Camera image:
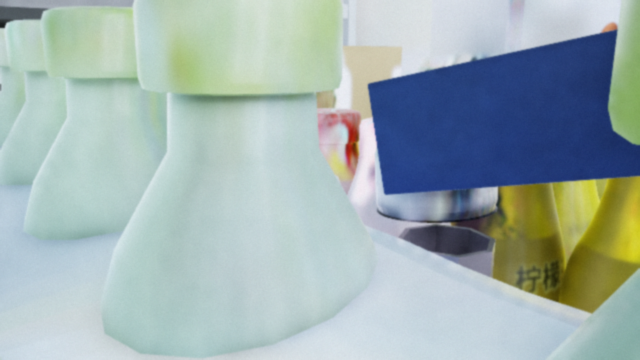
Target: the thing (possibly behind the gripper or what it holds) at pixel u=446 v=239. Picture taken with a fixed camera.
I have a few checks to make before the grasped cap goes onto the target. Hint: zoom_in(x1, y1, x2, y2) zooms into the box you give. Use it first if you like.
zoom_in(310, 110, 530, 330)
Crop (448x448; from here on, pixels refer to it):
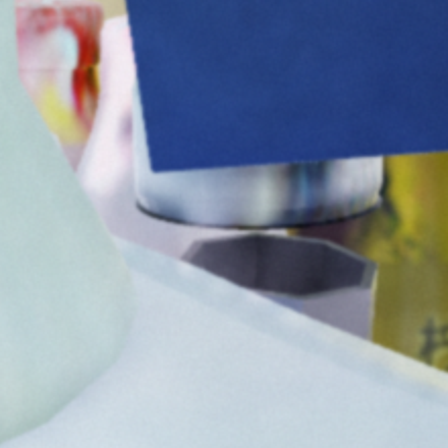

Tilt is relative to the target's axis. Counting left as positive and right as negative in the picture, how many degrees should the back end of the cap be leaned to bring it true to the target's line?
-4.3°

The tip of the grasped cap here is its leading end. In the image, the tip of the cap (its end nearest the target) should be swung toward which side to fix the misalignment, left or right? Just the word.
left

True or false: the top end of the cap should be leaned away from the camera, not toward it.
False

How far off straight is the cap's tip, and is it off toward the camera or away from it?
2.4°, toward the camera

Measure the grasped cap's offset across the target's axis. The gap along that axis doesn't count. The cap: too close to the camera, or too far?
Too far

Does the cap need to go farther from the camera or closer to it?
Closer to the camera, by 2 mm.

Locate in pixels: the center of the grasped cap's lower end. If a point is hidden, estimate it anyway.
[255, 199]

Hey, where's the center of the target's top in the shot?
[277, 262]

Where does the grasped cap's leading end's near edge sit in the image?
[252, 230]

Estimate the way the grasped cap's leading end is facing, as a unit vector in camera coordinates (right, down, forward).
[0.06, 0.98, 0.17]

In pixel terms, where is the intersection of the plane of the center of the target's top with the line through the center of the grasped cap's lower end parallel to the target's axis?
[252, 257]
